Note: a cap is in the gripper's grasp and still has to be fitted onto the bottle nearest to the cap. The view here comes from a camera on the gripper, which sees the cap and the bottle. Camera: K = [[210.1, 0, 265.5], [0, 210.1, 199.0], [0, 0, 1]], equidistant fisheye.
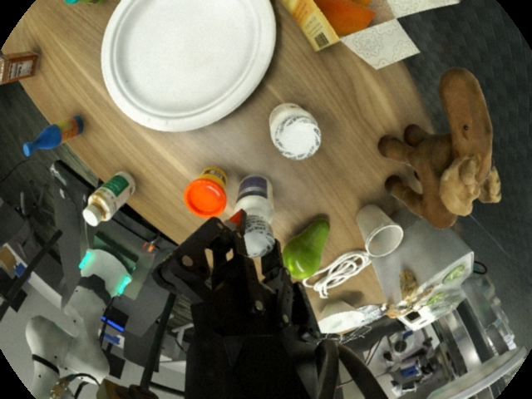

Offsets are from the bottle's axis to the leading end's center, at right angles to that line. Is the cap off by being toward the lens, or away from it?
Toward the lens, 5.0 mm.

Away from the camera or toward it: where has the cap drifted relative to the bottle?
Toward it
